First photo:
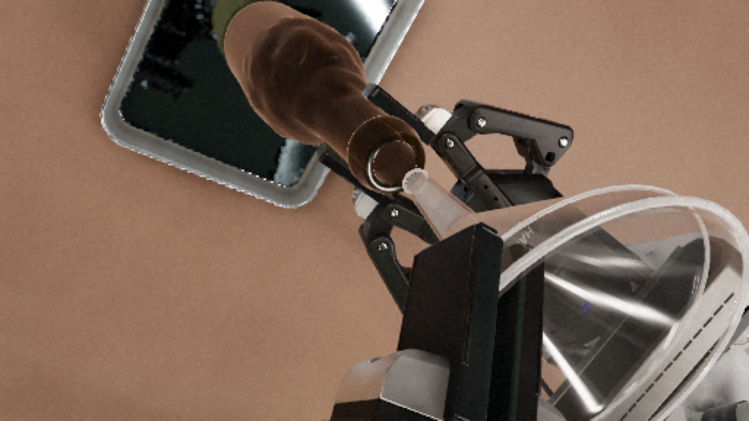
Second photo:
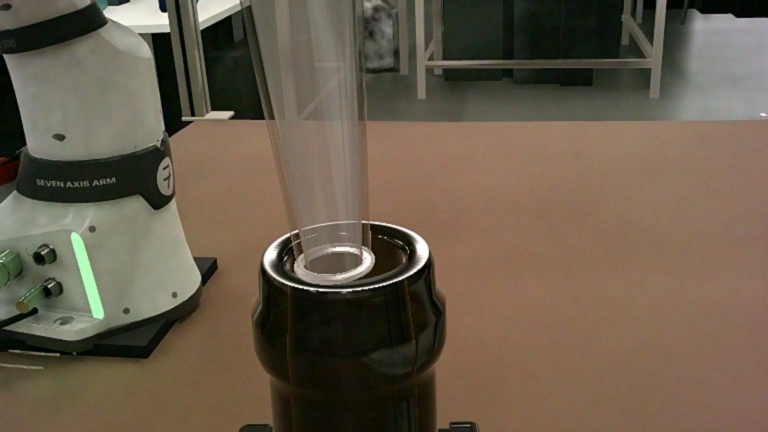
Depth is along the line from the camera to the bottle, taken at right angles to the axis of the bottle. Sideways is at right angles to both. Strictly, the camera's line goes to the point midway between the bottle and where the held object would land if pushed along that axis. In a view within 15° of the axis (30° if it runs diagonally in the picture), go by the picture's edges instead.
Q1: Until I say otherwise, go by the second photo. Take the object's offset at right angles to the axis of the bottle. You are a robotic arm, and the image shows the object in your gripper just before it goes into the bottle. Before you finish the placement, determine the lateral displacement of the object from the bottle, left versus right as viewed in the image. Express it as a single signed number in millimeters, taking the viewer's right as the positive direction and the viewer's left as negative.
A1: -2 mm
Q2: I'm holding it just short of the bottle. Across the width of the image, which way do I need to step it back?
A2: To the right.
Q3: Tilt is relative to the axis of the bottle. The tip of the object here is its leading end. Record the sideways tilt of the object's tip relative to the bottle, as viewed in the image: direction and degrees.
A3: Right, 3°
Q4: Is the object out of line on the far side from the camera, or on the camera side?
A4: On the camera side, 11 mm.
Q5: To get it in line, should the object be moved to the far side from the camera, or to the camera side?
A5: To the far side from the camera, 11 mm.
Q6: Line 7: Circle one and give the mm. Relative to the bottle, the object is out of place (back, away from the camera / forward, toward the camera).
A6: Forward, toward the camera, 11 mm
